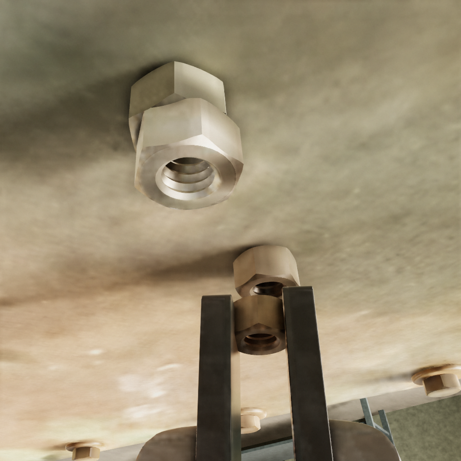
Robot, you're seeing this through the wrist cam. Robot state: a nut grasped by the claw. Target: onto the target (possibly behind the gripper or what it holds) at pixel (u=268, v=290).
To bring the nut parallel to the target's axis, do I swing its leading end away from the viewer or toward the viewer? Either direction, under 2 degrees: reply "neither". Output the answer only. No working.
toward

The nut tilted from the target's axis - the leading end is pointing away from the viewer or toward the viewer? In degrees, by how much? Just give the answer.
5.2 degrees away

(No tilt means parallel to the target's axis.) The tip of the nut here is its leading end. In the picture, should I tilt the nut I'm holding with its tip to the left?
Yes

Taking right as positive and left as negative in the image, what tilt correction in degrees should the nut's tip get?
-3.4°

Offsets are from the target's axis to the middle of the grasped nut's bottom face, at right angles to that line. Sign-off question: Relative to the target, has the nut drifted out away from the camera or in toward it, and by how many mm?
Out away from the camera, 3 mm

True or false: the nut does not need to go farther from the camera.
True

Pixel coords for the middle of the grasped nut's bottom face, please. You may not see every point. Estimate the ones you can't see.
(258, 309)

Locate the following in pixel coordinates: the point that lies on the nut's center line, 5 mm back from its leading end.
(259, 328)

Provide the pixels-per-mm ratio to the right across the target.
4.1

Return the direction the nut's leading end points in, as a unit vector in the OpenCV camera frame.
[0.00, -0.77, 0.64]

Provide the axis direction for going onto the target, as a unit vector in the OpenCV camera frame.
[-0.07, -0.82, 0.57]

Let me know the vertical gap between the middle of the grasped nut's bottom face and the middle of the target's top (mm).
3

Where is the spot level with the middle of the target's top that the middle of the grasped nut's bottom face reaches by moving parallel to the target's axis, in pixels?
(257, 298)
